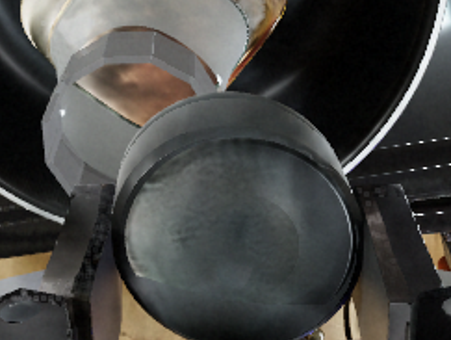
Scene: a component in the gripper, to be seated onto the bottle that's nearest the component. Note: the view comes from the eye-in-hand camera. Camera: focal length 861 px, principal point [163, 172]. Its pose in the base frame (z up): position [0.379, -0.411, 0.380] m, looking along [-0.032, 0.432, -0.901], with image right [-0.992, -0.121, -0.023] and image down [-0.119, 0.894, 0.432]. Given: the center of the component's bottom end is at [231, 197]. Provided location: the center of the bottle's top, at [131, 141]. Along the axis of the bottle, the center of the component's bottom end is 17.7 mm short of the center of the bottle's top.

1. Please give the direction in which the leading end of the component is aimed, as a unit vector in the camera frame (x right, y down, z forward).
[0.04, -0.36, 0.93]
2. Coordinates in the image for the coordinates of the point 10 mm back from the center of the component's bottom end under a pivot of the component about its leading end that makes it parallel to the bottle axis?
[234, 226]
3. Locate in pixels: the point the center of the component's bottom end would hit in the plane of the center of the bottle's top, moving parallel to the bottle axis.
[227, 155]
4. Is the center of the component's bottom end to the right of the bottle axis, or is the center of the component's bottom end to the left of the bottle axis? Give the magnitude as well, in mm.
18.3 mm right
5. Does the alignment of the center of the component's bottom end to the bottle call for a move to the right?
no
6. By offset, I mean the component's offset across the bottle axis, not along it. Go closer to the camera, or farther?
Closer.
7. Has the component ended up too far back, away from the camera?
Yes
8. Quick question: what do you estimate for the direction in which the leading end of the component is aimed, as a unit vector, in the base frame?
[-0.02, 0.07, -1.00]
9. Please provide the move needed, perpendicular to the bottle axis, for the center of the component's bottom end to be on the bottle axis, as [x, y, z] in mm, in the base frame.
[18.5, -0.5, 0.0]
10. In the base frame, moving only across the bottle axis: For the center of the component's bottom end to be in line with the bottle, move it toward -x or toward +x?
+x
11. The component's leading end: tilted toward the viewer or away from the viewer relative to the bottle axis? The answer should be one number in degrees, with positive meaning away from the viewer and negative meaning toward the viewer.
4
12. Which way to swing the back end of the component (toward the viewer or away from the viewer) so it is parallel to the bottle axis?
away
